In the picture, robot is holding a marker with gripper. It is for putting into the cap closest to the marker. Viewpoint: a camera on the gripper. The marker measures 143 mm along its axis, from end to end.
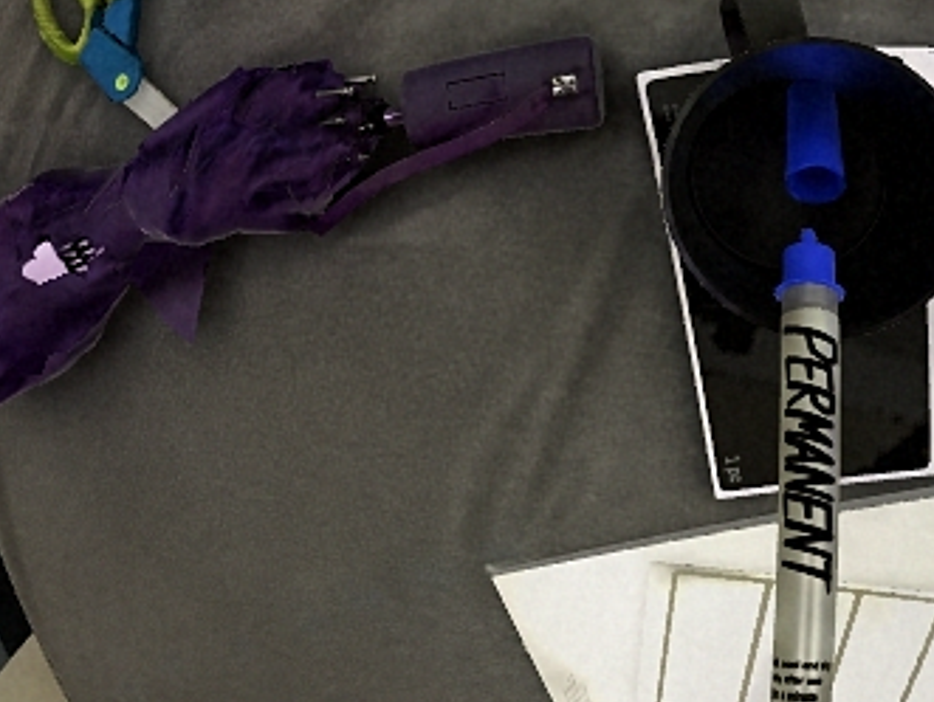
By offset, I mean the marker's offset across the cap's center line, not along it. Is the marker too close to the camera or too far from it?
Too close
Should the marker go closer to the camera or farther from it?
Farther
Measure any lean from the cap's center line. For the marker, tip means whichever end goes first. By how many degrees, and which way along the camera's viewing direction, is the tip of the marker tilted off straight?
11° toward the camera
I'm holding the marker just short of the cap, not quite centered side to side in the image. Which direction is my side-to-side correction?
Rightward.
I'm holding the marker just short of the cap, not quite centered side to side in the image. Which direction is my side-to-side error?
Leftward.
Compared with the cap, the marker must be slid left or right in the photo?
Right
